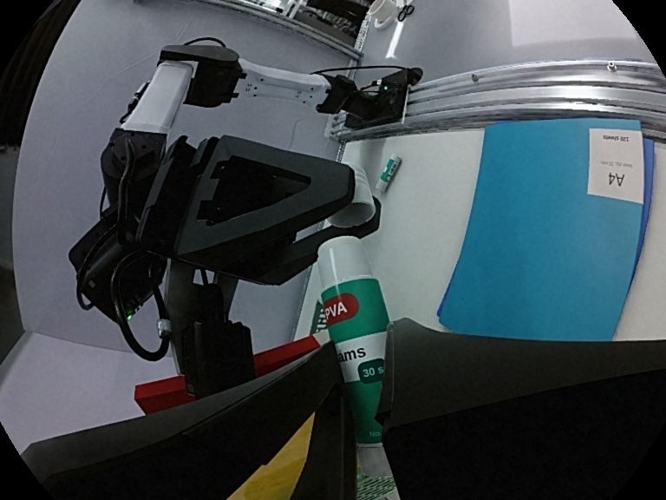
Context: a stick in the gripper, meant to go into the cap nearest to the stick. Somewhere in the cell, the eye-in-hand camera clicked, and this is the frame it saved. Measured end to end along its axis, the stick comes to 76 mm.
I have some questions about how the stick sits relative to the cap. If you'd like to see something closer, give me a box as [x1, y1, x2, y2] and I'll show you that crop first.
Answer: [210, 170, 490, 450]
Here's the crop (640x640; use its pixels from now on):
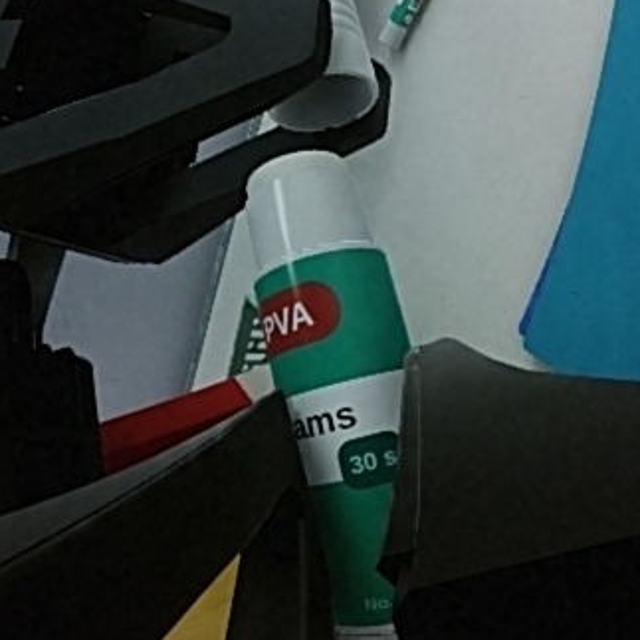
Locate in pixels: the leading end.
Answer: (295, 174)
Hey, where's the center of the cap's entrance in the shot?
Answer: (323, 103)
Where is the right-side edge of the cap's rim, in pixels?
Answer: (373, 93)
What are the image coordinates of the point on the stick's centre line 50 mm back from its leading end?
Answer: (377, 508)
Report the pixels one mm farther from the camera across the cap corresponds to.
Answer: 3.0
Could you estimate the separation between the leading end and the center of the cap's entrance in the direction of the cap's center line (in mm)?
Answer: 15.1 mm
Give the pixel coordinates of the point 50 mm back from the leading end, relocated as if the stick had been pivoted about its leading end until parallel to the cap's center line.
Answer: (354, 512)
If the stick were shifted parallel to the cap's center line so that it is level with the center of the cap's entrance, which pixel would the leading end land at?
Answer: (281, 92)
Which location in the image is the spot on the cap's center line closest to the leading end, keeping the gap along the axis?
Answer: (340, 181)
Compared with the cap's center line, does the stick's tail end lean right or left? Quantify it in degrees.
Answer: Right, 4 degrees
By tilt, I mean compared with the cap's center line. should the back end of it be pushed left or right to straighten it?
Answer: left
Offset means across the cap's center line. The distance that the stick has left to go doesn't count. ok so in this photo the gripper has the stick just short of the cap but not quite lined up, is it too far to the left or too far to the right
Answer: too far to the left
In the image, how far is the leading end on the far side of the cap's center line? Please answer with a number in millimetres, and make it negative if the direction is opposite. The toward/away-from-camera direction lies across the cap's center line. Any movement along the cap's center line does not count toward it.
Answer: -6.1
